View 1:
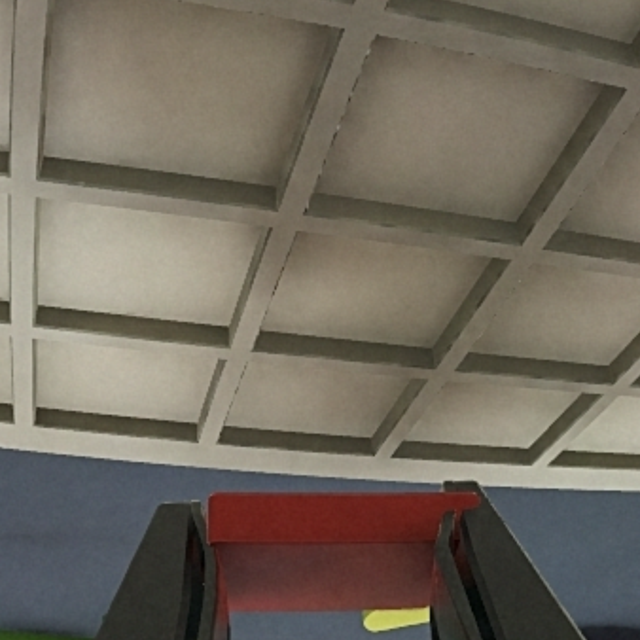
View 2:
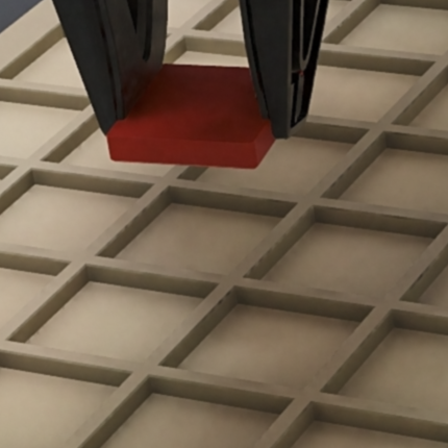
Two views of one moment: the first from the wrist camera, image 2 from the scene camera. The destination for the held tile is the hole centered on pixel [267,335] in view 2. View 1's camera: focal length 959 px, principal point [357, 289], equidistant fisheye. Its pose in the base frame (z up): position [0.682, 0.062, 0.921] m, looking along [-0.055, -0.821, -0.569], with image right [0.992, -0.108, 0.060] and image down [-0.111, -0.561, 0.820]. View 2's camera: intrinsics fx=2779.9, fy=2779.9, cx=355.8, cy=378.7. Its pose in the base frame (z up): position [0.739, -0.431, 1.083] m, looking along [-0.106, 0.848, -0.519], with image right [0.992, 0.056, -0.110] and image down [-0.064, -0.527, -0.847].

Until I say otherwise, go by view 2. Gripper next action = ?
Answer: Roll the held tile 8° clockwise, as seen from its tail end. Move the held tile 4.3 mm right and 10.6 mm toward the camera. Then guide it straight in.
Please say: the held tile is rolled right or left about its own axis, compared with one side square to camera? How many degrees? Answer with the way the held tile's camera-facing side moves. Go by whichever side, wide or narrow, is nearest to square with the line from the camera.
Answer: Left, 25°
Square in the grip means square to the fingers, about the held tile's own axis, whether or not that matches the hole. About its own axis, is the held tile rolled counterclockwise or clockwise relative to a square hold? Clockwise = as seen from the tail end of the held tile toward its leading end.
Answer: Clockwise
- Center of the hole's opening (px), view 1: [374, 308]
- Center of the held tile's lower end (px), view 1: [330, 535]
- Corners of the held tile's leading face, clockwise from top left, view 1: [207, 490], [481, 489], [424, 568], [206, 570]
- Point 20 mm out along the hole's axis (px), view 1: [386, 449]
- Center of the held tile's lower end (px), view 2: [209, 128]
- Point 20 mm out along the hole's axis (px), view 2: [251, 229]
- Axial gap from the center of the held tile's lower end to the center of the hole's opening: 33.7 mm
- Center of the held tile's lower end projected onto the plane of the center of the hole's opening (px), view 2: [237, 308]
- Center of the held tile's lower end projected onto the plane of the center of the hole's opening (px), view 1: [317, 269]
